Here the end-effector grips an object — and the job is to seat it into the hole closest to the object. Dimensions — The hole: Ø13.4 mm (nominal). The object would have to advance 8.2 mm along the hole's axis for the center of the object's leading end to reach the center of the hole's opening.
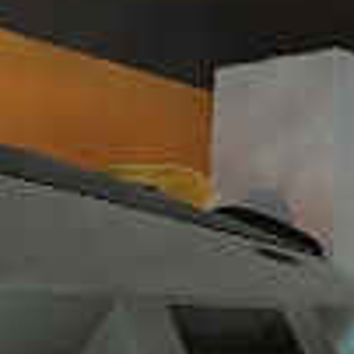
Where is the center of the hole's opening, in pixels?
(262, 225)
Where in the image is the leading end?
(220, 193)
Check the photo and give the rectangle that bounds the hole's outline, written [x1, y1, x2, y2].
[233, 186, 294, 264]
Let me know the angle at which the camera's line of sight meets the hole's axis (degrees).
37.7°
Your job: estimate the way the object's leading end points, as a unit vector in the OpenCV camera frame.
[0.74, 0.15, 0.65]
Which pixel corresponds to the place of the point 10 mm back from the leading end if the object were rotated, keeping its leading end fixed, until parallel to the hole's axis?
(181, 185)
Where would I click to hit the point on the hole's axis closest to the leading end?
(233, 219)
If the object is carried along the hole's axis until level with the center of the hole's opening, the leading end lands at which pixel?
(249, 200)
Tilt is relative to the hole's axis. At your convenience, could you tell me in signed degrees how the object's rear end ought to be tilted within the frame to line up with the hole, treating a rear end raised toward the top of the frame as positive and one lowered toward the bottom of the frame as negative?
+7.7°
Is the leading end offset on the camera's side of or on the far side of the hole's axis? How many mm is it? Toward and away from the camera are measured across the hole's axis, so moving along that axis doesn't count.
Far side, 3.9 mm
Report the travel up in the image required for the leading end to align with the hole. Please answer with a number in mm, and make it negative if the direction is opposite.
-3.8
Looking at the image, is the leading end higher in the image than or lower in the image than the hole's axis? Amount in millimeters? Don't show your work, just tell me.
Higher, 3.8 mm
